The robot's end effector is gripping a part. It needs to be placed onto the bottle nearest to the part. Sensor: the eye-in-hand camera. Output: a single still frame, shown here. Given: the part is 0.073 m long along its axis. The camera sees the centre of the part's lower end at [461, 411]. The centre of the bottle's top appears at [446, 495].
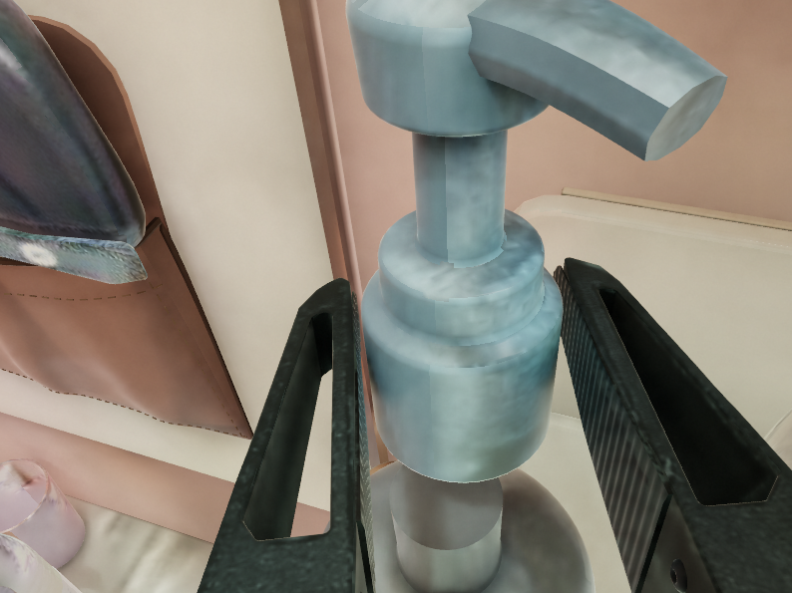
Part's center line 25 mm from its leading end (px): [460, 302]
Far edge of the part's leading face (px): [458, 350]
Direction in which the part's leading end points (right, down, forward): [0.06, 0.74, 0.67]
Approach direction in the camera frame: [0.07, 0.66, 0.75]
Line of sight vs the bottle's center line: 27 degrees
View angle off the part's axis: 40 degrees
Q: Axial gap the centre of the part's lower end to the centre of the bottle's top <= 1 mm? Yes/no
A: No
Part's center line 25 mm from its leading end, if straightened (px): [460, 315]
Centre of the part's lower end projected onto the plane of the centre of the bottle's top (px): [462, 503]
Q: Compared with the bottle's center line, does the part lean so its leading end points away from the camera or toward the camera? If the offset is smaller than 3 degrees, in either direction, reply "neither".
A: Toward
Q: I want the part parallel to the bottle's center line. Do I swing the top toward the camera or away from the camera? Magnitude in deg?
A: 6 degrees toward
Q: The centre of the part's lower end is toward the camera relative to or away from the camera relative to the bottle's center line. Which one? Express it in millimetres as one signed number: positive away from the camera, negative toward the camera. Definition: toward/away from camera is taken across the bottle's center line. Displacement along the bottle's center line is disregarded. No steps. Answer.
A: -1.9
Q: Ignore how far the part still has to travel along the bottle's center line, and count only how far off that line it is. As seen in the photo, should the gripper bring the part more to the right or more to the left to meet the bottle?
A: It should bring it more to the left.
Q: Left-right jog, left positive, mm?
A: 3.4 mm
